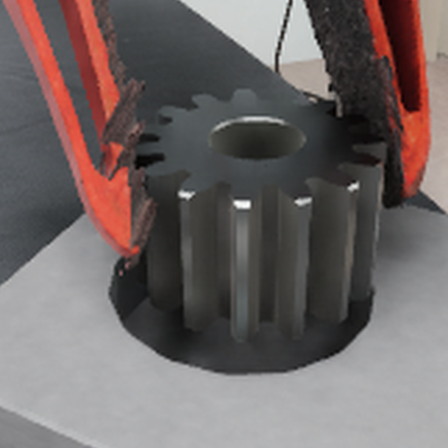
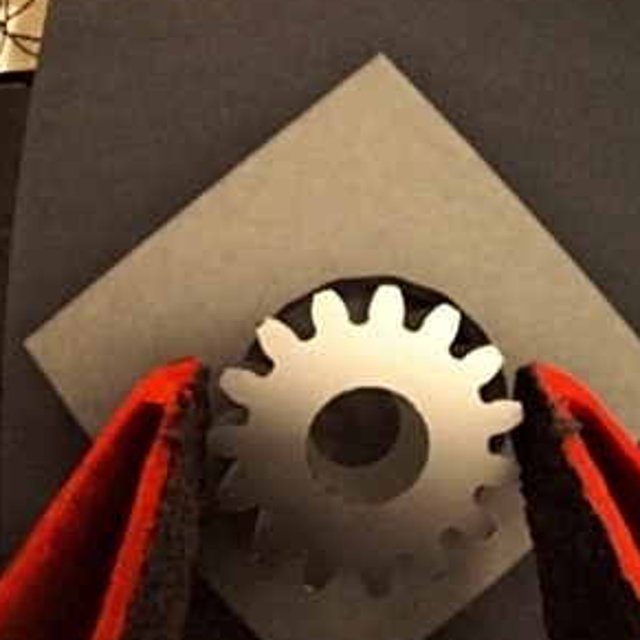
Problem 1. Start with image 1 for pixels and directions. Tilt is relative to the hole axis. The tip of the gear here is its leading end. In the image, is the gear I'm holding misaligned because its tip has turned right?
Yes
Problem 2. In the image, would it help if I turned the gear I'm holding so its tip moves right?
No
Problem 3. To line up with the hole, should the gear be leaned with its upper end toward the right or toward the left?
Its upper end should be leaned toward the right.
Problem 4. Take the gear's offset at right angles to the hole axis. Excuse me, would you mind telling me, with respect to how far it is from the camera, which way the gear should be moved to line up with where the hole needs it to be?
Nearer the camera
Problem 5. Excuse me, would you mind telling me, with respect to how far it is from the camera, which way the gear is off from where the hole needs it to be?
Too far from the camera
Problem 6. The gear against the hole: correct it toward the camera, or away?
toward the camera
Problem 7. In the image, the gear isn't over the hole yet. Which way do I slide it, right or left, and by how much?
Left, 2.2 mm
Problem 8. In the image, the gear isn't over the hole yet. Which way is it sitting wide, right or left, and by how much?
Right, 2.2 mm
